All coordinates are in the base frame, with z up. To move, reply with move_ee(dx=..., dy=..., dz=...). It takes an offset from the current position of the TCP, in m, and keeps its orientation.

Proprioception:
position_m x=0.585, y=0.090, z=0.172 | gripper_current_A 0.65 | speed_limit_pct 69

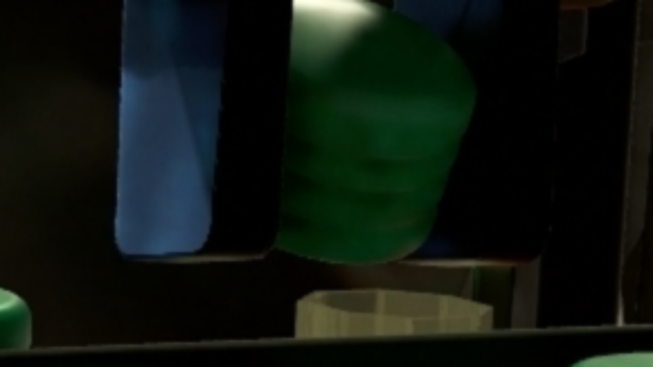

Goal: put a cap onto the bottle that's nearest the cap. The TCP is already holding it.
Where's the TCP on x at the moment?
0.585 m
